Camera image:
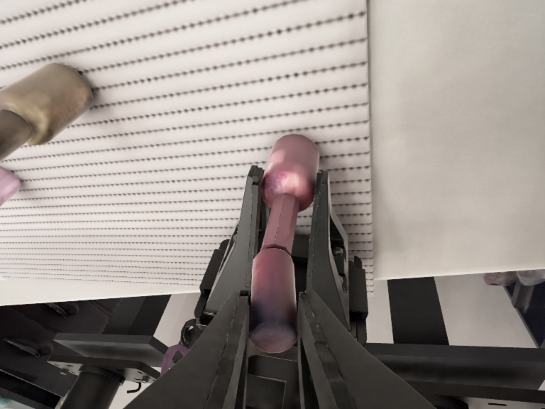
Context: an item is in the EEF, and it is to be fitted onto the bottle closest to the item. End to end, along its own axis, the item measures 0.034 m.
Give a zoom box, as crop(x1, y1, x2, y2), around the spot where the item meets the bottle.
crop(180, 210, 370, 400)
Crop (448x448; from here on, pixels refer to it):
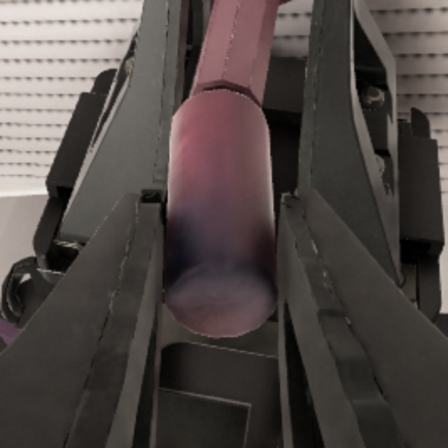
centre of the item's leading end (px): (219, 127)
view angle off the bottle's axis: 55.3°
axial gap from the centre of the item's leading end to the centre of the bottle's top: 5.3 mm
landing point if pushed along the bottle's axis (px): (224, 101)
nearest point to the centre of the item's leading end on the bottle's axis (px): (220, 128)
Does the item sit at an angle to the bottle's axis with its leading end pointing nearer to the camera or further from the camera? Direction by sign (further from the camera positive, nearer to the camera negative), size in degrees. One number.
18.9
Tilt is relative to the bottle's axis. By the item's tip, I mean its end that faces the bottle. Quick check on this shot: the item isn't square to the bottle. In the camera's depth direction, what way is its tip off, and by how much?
Away from the camera, 18.9°
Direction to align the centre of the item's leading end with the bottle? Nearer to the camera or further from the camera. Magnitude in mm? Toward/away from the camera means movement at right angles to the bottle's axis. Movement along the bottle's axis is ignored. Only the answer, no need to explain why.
further, 0.3 mm
